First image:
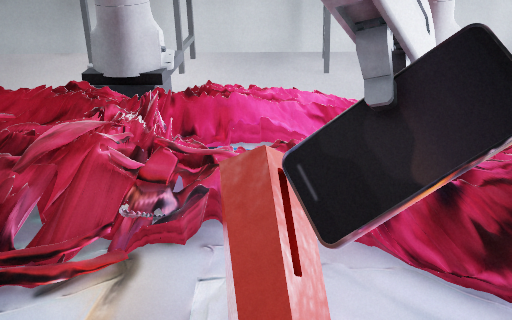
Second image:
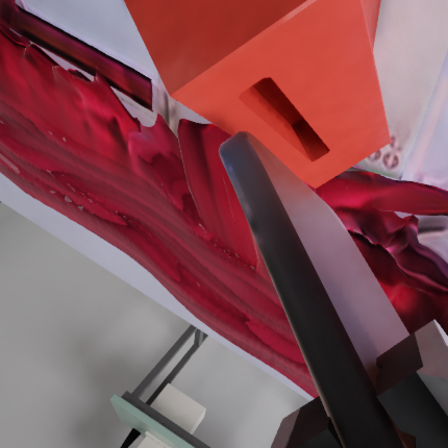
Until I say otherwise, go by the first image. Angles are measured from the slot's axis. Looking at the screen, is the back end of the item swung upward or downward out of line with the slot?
upward
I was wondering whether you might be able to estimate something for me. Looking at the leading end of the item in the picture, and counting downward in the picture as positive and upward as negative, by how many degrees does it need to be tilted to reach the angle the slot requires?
-16°
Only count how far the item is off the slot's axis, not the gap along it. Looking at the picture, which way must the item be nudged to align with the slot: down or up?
Down
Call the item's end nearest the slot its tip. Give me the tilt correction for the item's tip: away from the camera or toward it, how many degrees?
Away from the camera, 10°
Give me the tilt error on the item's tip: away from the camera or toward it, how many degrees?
Toward the camera, 10°
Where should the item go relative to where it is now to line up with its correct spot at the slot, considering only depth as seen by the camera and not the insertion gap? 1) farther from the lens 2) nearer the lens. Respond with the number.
1
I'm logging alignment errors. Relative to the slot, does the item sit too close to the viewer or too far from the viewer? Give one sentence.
It sits too close to the viewer.
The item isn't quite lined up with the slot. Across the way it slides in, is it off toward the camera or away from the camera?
toward
